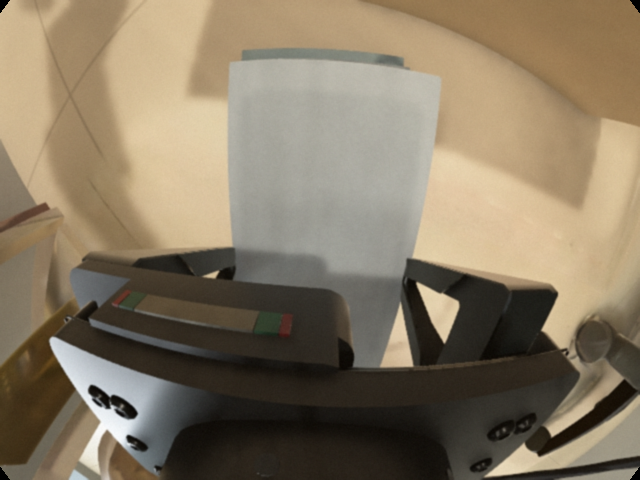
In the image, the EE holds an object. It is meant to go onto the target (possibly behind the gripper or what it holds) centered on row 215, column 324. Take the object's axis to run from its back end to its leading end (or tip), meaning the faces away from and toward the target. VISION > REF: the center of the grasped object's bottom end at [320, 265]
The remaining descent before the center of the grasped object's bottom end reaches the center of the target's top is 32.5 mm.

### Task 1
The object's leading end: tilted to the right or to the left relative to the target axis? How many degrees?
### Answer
right, 1 degree
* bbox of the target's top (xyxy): [252, 58, 411, 336]
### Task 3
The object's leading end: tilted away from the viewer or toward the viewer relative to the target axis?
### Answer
toward
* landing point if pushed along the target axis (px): [322, 239]
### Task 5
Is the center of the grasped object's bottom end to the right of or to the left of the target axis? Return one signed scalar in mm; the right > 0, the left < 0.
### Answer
0
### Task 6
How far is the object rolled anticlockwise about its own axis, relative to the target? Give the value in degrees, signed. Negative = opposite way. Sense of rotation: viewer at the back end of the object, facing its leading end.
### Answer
-1
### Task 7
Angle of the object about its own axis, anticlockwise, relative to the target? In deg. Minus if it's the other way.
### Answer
-1
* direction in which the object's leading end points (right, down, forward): [0.05, -0.43, 0.90]
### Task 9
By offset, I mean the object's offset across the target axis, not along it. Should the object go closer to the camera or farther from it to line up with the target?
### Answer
Closer
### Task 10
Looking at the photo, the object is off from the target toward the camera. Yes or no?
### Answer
No
